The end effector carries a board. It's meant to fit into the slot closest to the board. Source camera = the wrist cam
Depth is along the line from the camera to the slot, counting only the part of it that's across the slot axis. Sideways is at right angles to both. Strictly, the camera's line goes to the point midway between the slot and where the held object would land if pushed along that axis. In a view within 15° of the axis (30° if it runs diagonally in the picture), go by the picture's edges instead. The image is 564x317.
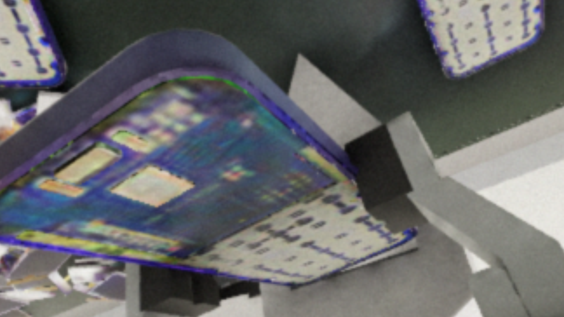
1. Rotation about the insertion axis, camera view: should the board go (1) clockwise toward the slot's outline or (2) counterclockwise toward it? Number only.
1

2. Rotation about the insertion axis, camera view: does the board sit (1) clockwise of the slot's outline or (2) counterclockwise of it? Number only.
2

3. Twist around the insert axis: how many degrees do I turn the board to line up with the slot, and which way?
5°, clockwise

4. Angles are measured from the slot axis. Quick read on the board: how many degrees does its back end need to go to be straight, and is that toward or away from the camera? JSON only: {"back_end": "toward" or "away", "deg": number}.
{"back_end": "away", "deg": 3}

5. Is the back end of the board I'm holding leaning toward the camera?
Yes.

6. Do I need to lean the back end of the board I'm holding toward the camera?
No.

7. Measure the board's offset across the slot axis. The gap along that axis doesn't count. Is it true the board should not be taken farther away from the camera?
No

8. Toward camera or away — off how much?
2 mm toward the camera.

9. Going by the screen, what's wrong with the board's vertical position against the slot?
It's high

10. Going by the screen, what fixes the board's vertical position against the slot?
Bring it lower

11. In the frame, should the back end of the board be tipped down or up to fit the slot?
up
